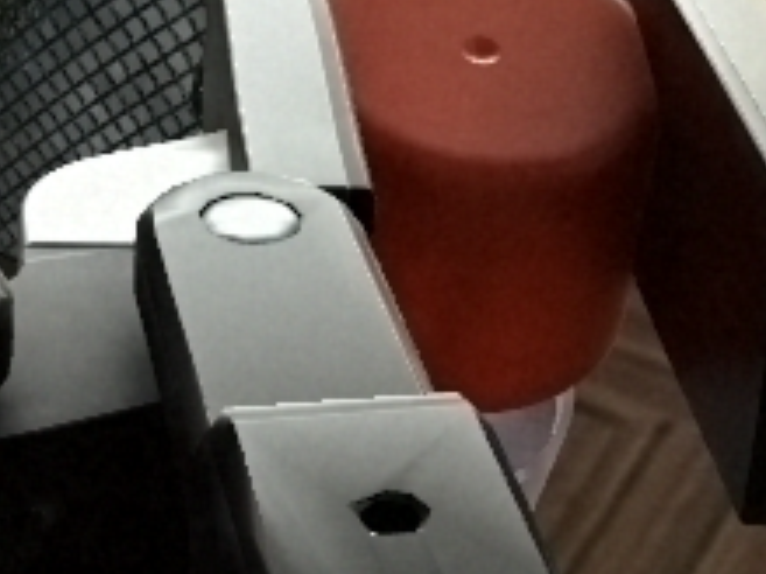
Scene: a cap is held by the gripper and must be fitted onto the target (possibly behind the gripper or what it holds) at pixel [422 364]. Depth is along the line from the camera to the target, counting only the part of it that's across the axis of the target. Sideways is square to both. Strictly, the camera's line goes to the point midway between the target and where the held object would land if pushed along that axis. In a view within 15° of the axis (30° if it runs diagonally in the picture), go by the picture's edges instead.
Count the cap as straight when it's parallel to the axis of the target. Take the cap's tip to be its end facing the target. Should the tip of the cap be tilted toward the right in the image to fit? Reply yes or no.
no

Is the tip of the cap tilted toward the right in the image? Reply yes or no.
yes

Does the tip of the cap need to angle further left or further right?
Further left

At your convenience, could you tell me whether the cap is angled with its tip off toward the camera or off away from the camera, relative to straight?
Toward

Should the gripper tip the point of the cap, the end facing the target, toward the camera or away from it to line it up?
Away from it

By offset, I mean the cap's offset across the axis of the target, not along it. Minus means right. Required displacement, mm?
-1 mm

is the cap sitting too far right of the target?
no

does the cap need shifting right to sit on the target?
yes
